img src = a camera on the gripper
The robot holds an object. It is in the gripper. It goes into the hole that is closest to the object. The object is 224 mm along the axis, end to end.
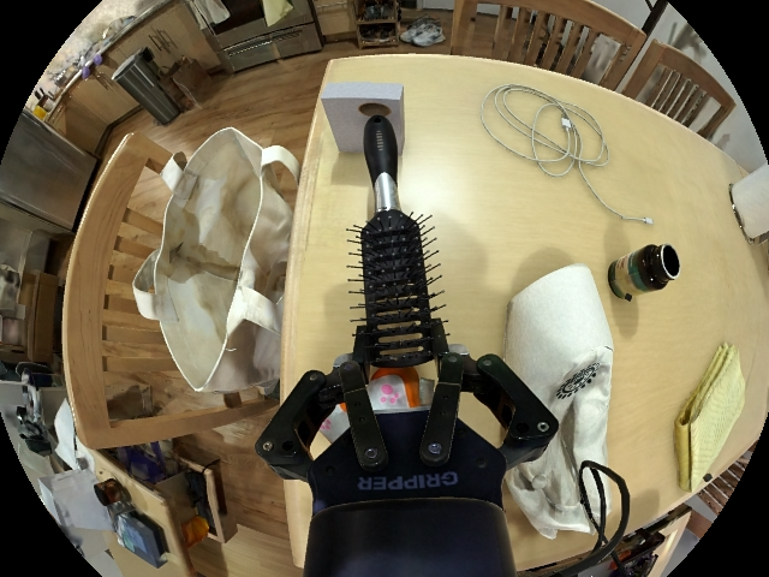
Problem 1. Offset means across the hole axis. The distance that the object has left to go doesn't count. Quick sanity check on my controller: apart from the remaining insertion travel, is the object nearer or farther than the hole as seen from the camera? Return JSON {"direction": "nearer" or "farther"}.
{"direction": "farther"}

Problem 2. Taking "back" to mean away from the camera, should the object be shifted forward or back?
forward

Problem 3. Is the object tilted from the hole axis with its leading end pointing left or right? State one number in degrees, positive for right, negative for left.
-15

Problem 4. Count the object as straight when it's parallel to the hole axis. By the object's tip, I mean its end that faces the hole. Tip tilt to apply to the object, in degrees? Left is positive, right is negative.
-15°

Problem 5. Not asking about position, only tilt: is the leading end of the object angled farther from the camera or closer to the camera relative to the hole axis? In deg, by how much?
5° farther

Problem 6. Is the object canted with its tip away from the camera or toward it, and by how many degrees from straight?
Tip away from the camera, 5°

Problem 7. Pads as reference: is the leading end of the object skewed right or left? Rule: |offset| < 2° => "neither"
neither

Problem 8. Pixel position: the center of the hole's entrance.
(374, 110)

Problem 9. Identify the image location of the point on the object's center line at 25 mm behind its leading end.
(379, 133)

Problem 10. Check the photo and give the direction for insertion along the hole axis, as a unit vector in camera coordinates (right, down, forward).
[0.17, -0.97, 0.17]

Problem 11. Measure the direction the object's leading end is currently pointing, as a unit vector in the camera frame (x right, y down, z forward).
[-0.11, -0.98, 0.19]

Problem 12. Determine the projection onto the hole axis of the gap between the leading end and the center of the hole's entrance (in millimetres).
3.8

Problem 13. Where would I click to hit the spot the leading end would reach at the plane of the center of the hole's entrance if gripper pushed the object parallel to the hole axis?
(377, 113)

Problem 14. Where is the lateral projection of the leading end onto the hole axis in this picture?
(373, 112)
